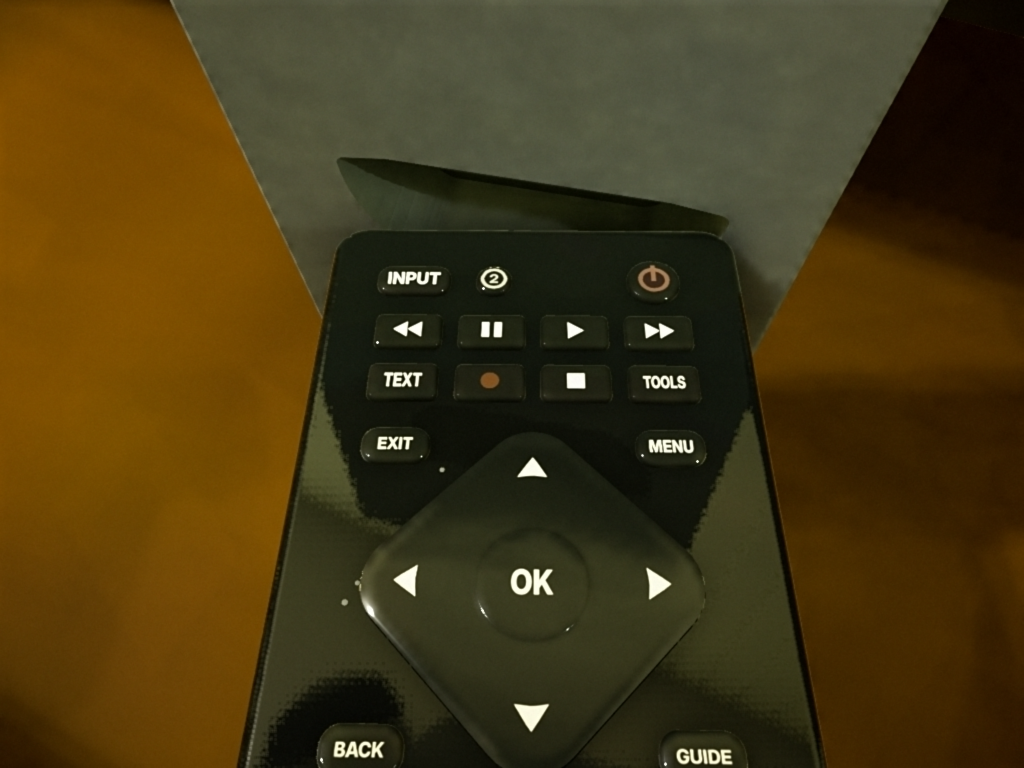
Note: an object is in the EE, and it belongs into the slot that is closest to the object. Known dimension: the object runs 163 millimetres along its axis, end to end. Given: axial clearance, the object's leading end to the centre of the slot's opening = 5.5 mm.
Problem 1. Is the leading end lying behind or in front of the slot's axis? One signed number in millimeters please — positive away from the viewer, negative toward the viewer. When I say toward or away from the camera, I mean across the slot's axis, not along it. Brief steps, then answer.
Leading end at (532, 272), slot at (527, 231)
Gap along the axis ≈ 5.5 mm
Pushed straight in, it lands at (540, 243)
Its miss has a component of 8.1 px away from the viewer
Scale that way ≈ 3.98 px/mm
Offset = 8.1 / 3.98 = 2.0 mm
Final answer: 2.0

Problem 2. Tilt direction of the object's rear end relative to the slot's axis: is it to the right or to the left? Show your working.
Leading end at (532, 272)
50 mm back along its center line: (531, 604)
If it were straight, that would be at (450, 605)
The difference has a component of 75.1 px to the right
At about 8.43 px/mm, that's 75.1 / 8.43 = 8.9 mm
Its rear end leans asin(8.9 / 50) = 10° that way, so its leading end points to the left
Final answer: right

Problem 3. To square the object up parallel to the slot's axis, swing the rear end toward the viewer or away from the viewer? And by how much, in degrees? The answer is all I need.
away, 8°

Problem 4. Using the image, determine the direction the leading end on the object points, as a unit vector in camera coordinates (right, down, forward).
[0.02, -0.84, 0.54]
